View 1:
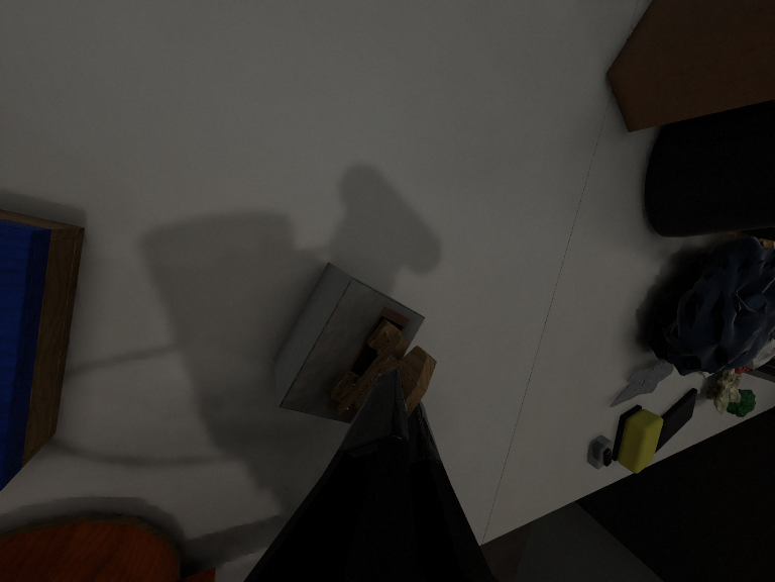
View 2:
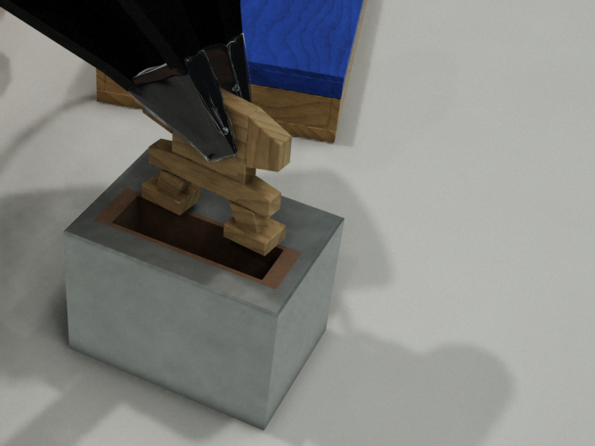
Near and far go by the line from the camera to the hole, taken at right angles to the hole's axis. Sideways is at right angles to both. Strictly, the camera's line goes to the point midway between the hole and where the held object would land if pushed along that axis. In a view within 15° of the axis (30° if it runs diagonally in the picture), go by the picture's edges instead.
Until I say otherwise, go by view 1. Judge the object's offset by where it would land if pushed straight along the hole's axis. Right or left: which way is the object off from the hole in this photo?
It's off to the left.

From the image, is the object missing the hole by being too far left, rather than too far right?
Yes

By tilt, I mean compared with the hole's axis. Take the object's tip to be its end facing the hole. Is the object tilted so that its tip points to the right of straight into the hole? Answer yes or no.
yes

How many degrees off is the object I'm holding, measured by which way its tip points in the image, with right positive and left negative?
2°

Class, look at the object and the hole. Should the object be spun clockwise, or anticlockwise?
anticlockwise

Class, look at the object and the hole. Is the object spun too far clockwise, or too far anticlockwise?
clockwise

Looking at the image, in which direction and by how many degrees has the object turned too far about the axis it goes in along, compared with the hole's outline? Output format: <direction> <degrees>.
clockwise 9

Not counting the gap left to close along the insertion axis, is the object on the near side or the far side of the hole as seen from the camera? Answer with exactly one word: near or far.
near

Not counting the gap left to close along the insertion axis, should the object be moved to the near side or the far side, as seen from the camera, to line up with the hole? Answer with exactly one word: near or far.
far

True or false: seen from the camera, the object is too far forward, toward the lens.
True
